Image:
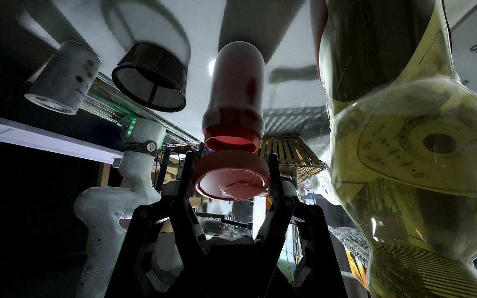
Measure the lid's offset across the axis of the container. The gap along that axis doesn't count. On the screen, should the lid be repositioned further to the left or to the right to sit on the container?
It should be repositioned further to the left.

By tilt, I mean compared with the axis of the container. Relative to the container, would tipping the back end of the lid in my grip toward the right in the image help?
No

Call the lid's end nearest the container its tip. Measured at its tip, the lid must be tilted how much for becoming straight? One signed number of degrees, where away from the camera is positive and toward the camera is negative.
-22°

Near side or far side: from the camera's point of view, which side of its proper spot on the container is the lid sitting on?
Near side

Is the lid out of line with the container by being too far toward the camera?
Yes

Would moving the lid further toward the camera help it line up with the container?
No
